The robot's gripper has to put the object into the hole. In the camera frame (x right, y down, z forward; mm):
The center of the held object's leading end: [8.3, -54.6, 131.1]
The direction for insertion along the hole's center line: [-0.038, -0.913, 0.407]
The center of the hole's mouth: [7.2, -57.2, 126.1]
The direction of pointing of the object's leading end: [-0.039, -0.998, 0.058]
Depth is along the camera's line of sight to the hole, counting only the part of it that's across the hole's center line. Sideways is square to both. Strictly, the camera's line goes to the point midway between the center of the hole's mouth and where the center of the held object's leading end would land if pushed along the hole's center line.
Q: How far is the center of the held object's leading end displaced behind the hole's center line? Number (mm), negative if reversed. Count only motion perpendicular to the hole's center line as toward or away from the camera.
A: 6
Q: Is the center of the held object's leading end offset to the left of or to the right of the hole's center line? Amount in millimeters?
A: 0 mm
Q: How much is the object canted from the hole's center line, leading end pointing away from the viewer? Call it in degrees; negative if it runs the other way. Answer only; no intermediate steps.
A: -21
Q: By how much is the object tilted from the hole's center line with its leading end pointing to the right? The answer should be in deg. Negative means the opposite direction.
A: 2
